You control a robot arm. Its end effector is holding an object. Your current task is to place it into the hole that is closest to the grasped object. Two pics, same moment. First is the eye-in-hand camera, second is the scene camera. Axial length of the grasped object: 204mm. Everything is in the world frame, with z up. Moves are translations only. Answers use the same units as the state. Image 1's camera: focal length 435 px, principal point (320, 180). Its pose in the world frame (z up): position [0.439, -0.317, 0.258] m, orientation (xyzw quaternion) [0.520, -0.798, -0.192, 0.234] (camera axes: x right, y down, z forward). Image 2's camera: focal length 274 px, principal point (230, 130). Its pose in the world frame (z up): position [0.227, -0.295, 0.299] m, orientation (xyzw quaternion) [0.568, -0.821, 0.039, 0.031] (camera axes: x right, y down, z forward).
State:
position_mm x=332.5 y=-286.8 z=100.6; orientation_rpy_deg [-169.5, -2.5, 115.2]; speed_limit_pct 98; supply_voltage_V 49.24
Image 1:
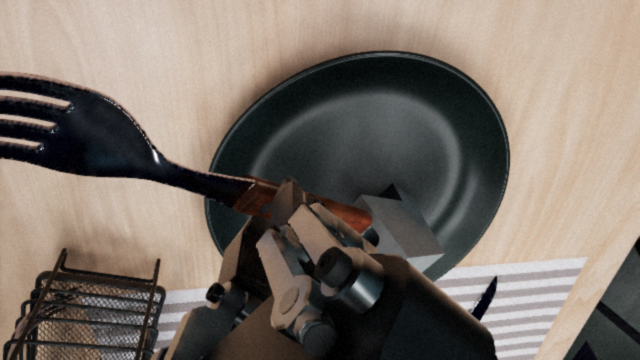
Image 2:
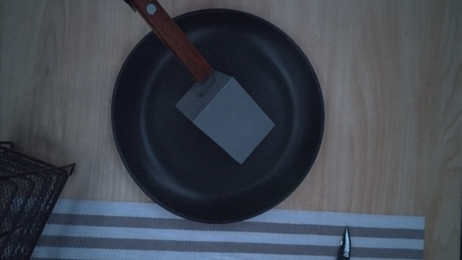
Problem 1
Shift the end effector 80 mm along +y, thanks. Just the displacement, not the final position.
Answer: x=0.0 y=80.0 z=0.0
